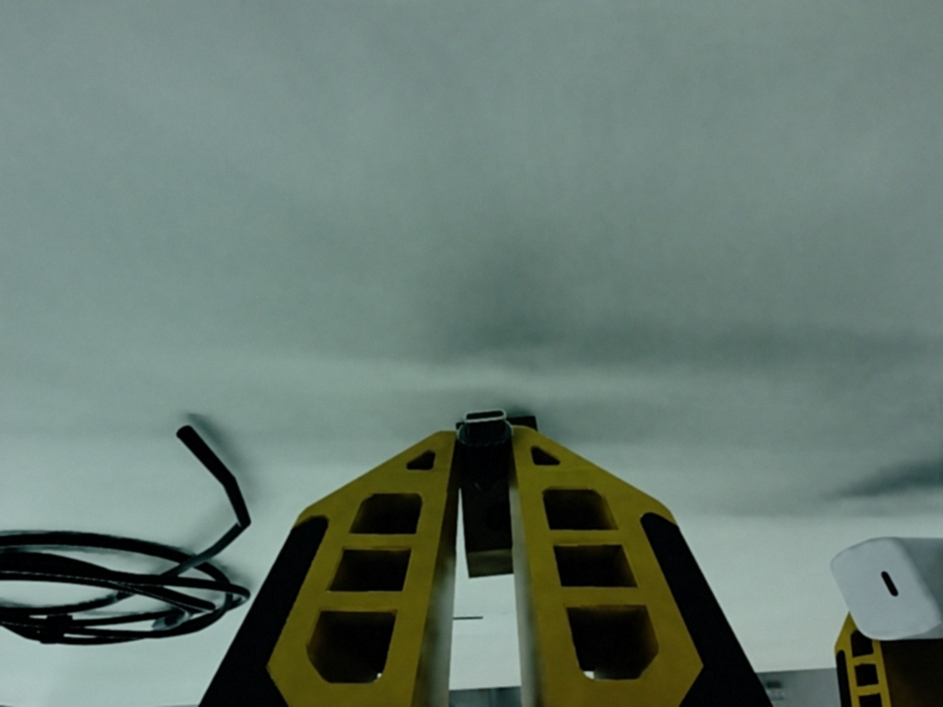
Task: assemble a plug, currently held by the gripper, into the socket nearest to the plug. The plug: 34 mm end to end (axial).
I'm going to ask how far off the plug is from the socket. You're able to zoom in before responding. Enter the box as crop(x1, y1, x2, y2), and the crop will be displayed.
crop(420, 380, 590, 550)
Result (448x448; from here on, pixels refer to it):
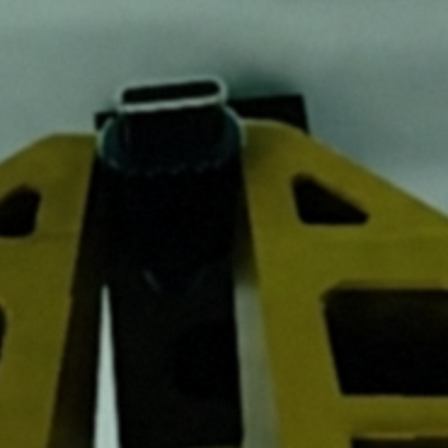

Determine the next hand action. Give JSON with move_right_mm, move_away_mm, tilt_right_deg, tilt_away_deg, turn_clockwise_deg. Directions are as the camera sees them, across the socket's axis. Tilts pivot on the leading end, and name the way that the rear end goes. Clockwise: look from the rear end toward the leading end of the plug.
{"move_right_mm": 5.8, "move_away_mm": -3.2, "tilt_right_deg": 0, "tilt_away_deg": 2, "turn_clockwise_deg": 0}
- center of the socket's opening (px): (233, 357)
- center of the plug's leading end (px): (175, 273)
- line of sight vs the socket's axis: 20°
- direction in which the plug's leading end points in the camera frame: [0.03, 0.60, 0.80]
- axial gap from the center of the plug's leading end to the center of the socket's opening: 13 mm
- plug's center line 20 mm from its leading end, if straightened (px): (172, 172)
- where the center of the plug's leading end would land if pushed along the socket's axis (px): (176, 324)
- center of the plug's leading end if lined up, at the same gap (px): (236, 308)
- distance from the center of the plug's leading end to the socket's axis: 7 mm
